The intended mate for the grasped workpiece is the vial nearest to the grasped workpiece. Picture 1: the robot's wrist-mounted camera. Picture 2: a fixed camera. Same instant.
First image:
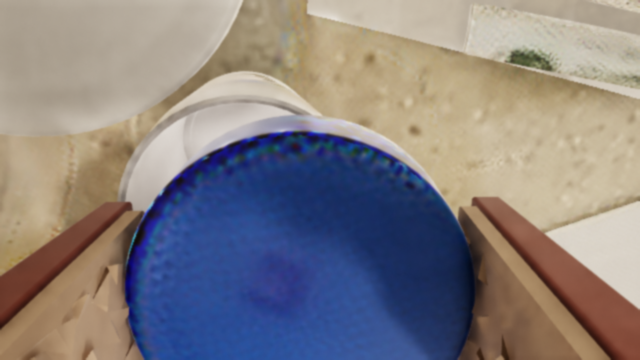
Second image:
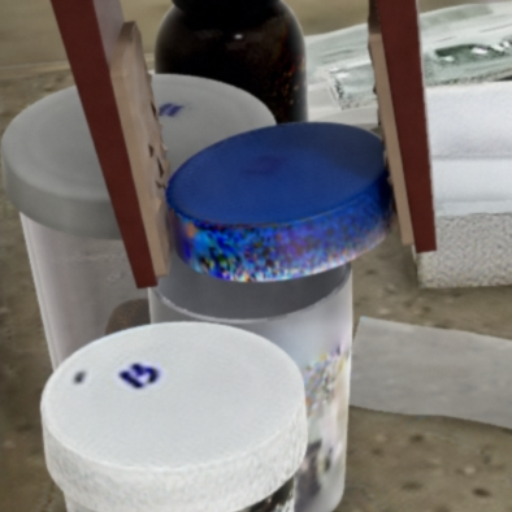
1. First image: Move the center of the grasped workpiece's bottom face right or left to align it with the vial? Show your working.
Leading end at (303, 265), vial at (245, 218)
Gap along the axis ≈ 10.2 mm
Pushed straight on, it lands at (296, 233)
Its miss has a component of 49.3 px right
Scale that way ≈ 6.7 px/mm
Offset = 49.3 / 6.7 = 7.4 mm
Answer: Left
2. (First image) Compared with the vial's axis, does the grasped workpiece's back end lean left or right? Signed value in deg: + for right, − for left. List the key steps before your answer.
Leading end at (303, 265)
10 mm back along its center line: (300, 304)
If it were straight, that would be at (311, 307)
The difference has a component of 11.3 px left
At about 8.74 px/mm, that's 11.3 / 8.74 = 1.3 mm
Its back end leans asin(1.3 / 10) = 7° that way, so its leading end points right
Answer: -7
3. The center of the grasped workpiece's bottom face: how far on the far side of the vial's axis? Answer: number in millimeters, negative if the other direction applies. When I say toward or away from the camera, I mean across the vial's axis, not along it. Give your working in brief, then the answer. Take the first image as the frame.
The first image: leading end at (303, 265), vial at (245, 218)
The second image: leading end at (288, 224), vial at (248, 266)
Let g be the gap along the axis, d the offset away from the first image's camera, and s the offset to the right in the first image
s ≈ 7.4 mm
In the first image it looks 6.2 mm out along the axis: 0.39 g + 0.91 d - 0.11 s = 6.2
In the second image it looks 7.0 mm out along the axis: 0.86 g - 0.51 d - 0.02 s = 7.0
Solving: g = 10.3 mm, d = 3.3 mm
Answer: 3.3
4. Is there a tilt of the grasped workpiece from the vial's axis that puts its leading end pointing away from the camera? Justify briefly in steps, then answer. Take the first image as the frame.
If it were straight, the grasped workpiece would be seen about 29° from end-on
It's seen about 26° from end-on
Its back end leans 29 - 26 = 3° toward the camera, so its leading end points away from the camera
Answer: Yes
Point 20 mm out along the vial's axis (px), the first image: (244, 288)
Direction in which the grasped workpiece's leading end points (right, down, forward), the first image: [0.00, -0.29, 0.96]
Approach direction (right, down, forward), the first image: [-0.13, -0.32, 0.94]
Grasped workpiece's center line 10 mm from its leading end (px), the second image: (278, 174)
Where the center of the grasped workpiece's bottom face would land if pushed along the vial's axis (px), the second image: (290, 274)
